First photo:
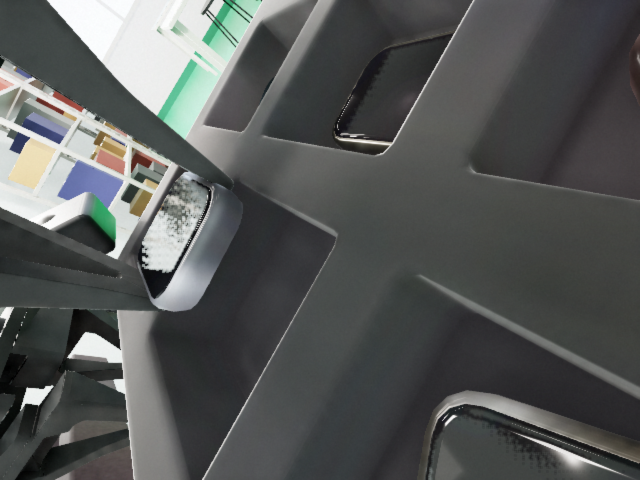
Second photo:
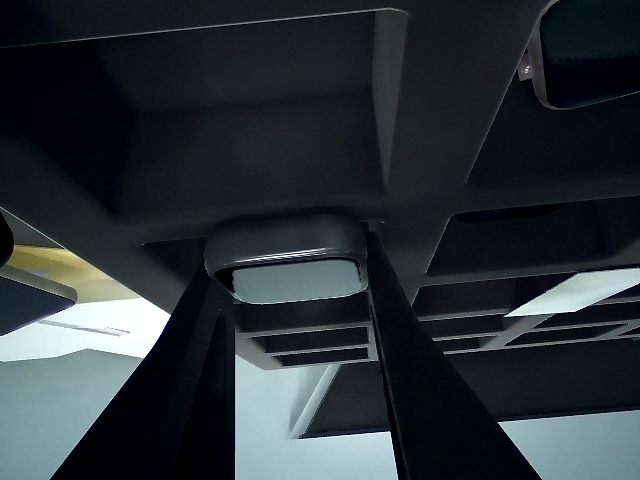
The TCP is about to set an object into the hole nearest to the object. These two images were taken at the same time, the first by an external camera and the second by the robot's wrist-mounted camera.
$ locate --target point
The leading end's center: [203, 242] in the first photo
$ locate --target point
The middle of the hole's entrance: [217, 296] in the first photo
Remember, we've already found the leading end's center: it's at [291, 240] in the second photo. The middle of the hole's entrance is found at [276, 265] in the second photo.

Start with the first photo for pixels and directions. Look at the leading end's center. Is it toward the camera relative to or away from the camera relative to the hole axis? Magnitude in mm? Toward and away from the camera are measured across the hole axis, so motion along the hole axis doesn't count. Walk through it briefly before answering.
The first photo: leading end at [203, 242], hole at [217, 296]
The second photo: leading end at [291, 240], hole at [276, 265]
Let g be the gap along the axis, d the offset away from the first photo's camera, and s the offset downward in the first photo
s ≈ -13.5 mm
In the first photo it looks 10.0 mm out along the axis: 0.89 g + 0.46 d + 0.04 s = 10.0
In the second photo it looks -6.1 mm out along the axis: 0.96 g - 0.26 d + 0.11 s = -6.1
Solving: g = 0.9 mm, d = 21.1 mm
Answer: 21.1 mm away
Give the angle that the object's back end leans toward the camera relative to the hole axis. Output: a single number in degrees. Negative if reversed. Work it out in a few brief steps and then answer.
Leading end at [203, 242]
10 mm back along its center line: [173, 230]
If it were straight, that would be at [173, 229]
The difference has a component of 0.1 px toward the camera
At about 1.07 px/mm, that's 0.1 / 1.07 = 0.1 mm
Its back end leans asin(0.1 / 10) = 1° that way, so its leading end points away from the camera
Answer: 1
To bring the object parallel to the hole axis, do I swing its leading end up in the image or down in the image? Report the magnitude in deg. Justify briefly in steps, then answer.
Leading end at [203, 242]
10 mm back along its center line: [173, 230]
If it were straight, that would be at [173, 229]
The difference has a component of 0.3 px down in the image
At about 3.34 px/mm, that's 0.3 / 3.34 = 0.1 mm
Its back end leans asin(0.1 / 10) = 1° that way, so its leading end points up in the image
Answer: 1 degree down
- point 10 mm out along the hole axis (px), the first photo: [181, 286]
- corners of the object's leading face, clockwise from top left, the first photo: [208, 186], [253, 210], [196, 317], [166, 265]
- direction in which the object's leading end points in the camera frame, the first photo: [0.67, 0.36, 0.65]
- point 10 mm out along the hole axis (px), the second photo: [278, 299]
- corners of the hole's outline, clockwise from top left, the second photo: [137, 244], [384, 221], [376, 281], [199, 297]
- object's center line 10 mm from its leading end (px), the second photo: [294, 279]
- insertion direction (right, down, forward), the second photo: [-0.08, -0.94, 0.32]
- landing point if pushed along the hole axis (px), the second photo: [291, 237]
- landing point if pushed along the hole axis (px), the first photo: [206, 243]
